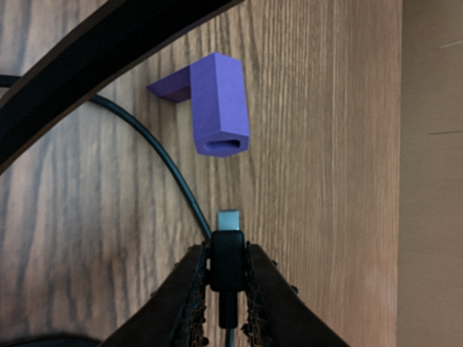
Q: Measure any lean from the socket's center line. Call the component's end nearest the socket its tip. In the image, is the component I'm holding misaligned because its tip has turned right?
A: Yes

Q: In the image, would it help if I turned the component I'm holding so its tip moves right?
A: No
